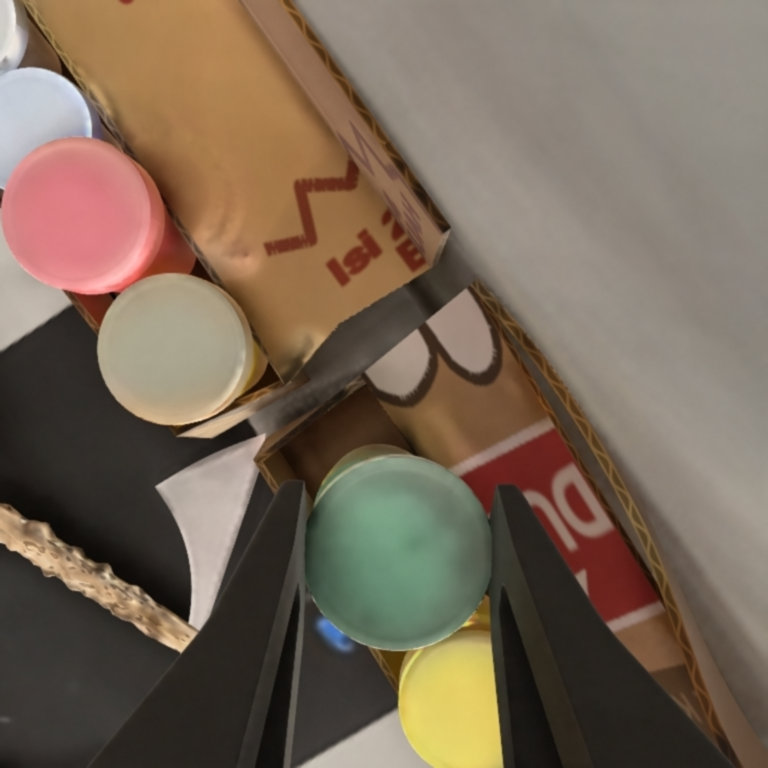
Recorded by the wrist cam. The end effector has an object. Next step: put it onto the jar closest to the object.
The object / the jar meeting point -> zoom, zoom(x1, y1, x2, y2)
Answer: zoom(240, 360, 540, 660)
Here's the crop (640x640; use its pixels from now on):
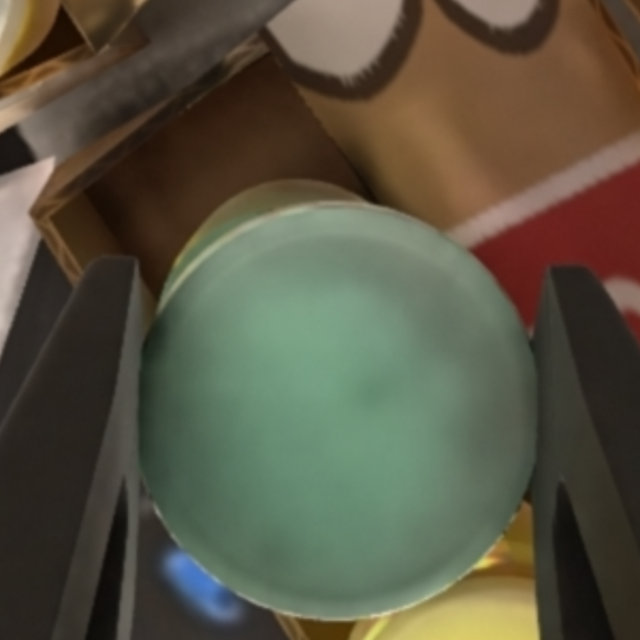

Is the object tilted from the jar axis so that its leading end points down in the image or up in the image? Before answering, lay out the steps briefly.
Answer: Leading end at [333, 394]
10 mm back along its center line: [339, 415]
If it were straight, that would be at [331, 424]
The difference has a component of 9.1 px up in the image
At about 13.64 px/mm, that's 9.1 / 13.64 = 0.7 mm
Its rear end leans asin(0.7 / 10) = 4° that way, so its leading end points down in the image
Final answer: Down

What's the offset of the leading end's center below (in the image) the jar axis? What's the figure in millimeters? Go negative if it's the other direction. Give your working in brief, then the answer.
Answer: Leading end at [333, 394], jar at [286, 342]
Gap along the axis ≈ 25.9 mm
Pushed straight on, it lands at [338, 335]
Its miss has a component of 7.6 px up in the image
Scale that way ≈ 10.61 px/mm
Offset = 7.6 / 10.61 = 0.7 mm
Final answer: -0.7

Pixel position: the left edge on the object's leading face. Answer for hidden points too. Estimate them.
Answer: [138, 395]

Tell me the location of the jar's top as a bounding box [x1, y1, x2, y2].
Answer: [152, 209, 420, 475]

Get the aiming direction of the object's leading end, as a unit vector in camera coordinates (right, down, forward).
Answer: [-0.03, 0.05, 1.00]

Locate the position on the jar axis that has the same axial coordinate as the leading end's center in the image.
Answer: [272, 403]

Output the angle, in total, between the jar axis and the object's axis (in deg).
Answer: 5°
